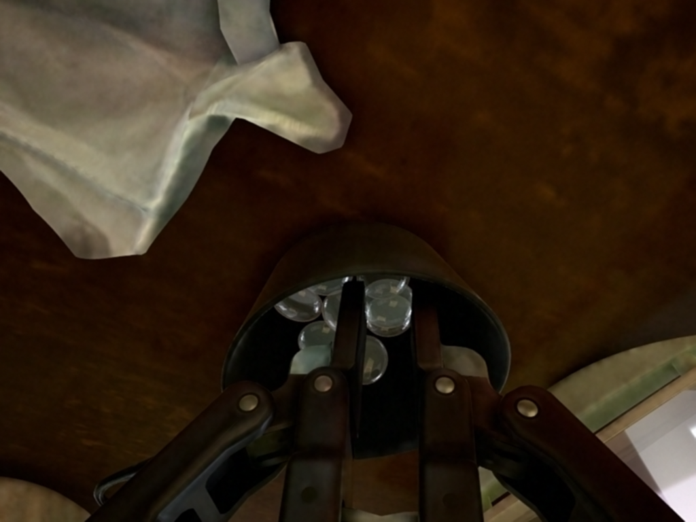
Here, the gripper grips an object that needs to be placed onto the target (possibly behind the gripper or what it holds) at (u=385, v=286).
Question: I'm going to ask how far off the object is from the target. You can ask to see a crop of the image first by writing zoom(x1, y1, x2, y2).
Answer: zoom(340, 240, 440, 340)
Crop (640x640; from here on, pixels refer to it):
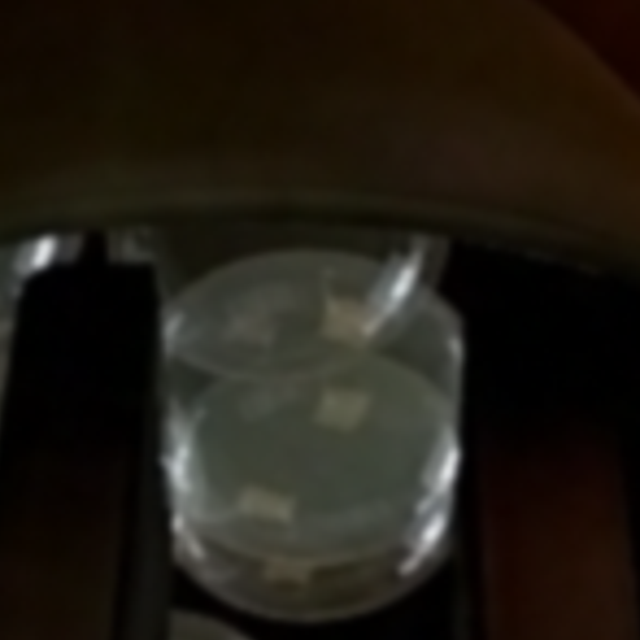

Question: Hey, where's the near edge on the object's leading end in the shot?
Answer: [286, 233]

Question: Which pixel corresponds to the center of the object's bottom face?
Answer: [310, 367]

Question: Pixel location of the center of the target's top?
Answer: [290, 298]

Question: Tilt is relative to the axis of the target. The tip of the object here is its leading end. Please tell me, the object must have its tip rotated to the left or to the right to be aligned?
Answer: To the left.

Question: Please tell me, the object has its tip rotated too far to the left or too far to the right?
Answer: Too far to the right.

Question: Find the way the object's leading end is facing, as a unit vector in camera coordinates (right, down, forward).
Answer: [0.09, -0.58, 0.81]

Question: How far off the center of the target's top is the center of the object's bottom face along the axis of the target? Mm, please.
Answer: 5.3 mm

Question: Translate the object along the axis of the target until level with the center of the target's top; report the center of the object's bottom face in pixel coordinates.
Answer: [298, 304]

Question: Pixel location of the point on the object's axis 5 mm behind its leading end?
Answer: [308, 429]

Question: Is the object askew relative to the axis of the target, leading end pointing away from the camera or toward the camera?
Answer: away

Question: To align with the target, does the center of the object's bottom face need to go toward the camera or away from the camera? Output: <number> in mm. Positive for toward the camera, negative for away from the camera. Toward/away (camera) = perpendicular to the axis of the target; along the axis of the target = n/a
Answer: 0.5

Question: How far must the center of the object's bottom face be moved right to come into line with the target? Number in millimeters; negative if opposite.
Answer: -0.4
